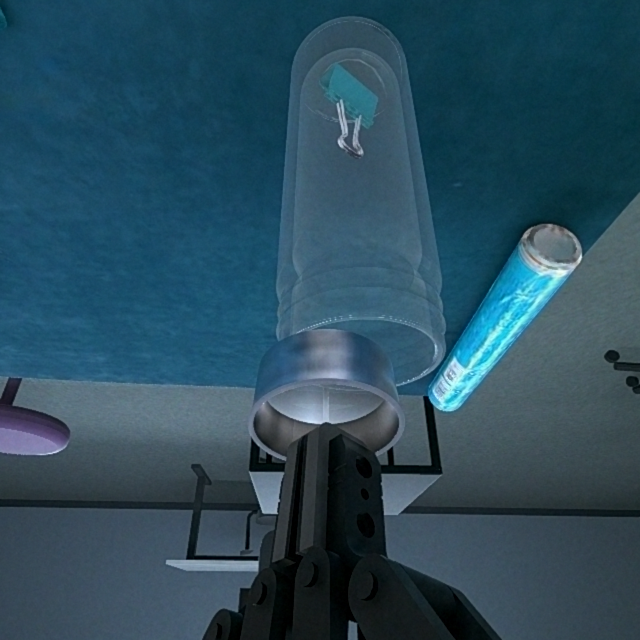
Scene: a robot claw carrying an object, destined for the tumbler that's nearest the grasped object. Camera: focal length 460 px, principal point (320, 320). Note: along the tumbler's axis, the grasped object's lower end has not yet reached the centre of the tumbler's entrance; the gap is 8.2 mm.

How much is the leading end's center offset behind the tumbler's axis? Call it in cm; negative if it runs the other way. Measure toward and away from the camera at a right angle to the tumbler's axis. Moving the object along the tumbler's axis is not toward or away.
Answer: -0.4
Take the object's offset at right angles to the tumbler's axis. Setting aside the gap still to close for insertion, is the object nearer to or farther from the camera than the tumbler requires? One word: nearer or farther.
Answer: nearer
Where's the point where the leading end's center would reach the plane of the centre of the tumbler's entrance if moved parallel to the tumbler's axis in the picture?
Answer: (325, 354)
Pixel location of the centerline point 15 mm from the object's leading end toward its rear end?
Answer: (326, 410)
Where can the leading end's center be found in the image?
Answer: (325, 375)
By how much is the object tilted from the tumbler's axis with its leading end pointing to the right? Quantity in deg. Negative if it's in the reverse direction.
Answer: -1
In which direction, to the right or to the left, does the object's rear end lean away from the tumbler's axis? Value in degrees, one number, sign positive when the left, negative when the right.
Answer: -1
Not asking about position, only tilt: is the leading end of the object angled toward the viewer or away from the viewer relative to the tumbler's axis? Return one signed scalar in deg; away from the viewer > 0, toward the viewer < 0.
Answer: 13
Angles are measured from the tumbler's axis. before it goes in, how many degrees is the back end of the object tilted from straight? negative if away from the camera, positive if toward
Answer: +13°
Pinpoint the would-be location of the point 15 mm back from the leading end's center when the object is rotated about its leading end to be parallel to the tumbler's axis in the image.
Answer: (325, 415)
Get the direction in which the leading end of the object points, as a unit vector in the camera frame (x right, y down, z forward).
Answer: [0.00, -0.70, 0.71]
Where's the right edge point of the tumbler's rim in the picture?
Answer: (435, 357)
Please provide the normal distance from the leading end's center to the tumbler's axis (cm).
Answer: 1.4 cm
